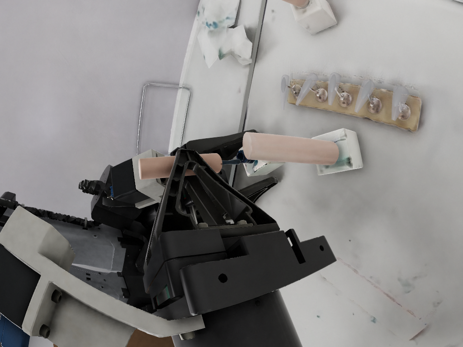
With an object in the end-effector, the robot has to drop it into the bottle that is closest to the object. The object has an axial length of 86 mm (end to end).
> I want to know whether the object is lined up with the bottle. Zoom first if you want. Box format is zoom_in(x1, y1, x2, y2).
zoom_in(200, 100, 300, 200)
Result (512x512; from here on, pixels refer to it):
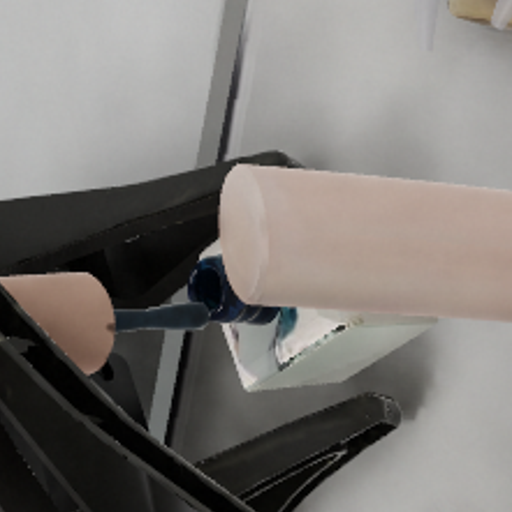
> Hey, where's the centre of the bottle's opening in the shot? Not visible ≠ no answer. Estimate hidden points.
(205, 289)
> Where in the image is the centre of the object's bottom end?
(205, 315)
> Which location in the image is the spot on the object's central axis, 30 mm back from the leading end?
(56, 325)
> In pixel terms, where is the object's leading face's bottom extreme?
(205, 328)
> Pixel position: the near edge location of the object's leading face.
(214, 314)
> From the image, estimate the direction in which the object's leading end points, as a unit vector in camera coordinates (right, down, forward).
[0.76, -0.09, 0.65]
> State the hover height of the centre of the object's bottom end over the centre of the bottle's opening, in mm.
5 mm
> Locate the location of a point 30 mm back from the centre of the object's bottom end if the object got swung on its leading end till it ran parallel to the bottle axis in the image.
(50, 322)
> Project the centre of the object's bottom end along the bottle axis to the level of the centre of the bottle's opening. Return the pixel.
(228, 314)
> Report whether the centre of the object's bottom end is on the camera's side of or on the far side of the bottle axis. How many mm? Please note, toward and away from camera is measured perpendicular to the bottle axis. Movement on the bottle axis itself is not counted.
Camera's side, 6 mm
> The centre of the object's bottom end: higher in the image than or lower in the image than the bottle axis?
Lower
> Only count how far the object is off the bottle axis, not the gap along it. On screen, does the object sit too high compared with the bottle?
No
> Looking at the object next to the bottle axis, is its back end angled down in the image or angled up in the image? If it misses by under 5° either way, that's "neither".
neither
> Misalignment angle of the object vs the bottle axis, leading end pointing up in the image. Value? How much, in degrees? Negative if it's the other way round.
1
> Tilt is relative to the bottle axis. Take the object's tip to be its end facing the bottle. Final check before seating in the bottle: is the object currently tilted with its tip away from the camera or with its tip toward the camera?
It is tilted with its tip 3° away from the camera.
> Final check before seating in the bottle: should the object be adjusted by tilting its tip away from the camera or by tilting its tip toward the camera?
It should be adjusted by tilting its tip 3° toward the camera.
